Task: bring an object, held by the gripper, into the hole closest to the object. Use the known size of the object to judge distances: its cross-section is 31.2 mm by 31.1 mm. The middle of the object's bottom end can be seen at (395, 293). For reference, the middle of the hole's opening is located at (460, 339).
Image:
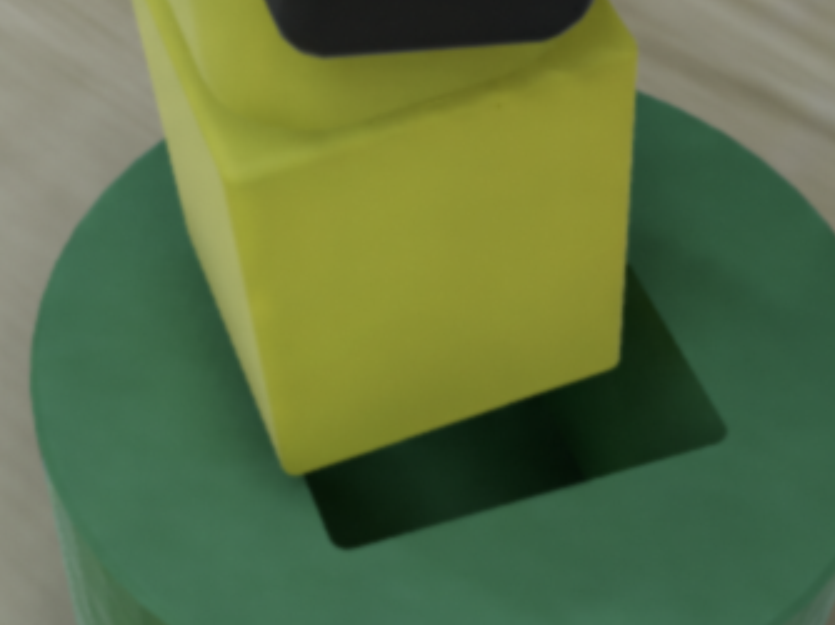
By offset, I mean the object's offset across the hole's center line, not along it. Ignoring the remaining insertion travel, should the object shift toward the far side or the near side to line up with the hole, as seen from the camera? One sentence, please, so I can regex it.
It should shift toward the near side.

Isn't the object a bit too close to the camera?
No

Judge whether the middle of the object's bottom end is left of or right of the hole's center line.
left

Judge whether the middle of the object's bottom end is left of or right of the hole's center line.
left

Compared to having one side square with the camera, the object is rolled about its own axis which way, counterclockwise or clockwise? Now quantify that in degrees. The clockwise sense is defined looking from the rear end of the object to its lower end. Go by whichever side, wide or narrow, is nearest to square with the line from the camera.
16° counterclockwise

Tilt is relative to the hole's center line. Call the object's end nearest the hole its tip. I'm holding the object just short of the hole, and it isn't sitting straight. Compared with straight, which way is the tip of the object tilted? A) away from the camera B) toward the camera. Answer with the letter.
A

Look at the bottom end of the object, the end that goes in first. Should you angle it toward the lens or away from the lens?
toward

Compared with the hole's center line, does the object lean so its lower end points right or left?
right

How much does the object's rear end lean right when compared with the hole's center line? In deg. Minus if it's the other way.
-5
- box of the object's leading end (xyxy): [185, 127, 624, 481]
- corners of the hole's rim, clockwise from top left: (208, 247), (566, 158), (734, 439), (335, 553)
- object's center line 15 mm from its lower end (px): (384, 182)
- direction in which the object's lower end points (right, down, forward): [0.09, 0.55, 0.83]
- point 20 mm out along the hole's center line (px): (474, 182)
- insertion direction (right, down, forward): [0.00, 0.60, 0.80]
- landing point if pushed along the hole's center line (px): (394, 313)
